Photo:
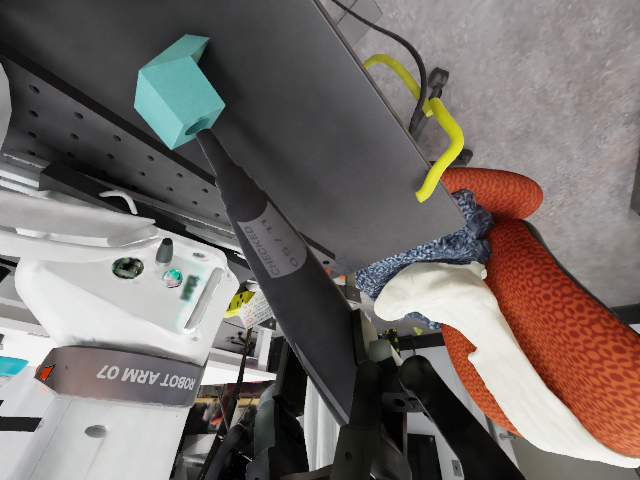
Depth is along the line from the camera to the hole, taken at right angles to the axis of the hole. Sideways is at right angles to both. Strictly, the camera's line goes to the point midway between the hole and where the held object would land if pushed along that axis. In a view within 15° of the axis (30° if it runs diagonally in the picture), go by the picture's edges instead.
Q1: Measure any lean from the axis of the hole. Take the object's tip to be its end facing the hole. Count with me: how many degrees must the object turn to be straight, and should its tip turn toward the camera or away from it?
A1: 17 degrees, toward the camera.

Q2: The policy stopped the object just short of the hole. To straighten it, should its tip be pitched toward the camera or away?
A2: Its tip should be pitched toward the camera.

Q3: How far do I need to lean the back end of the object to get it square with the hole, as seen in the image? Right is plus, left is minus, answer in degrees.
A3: 7°

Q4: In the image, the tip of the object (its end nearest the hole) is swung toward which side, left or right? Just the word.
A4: right
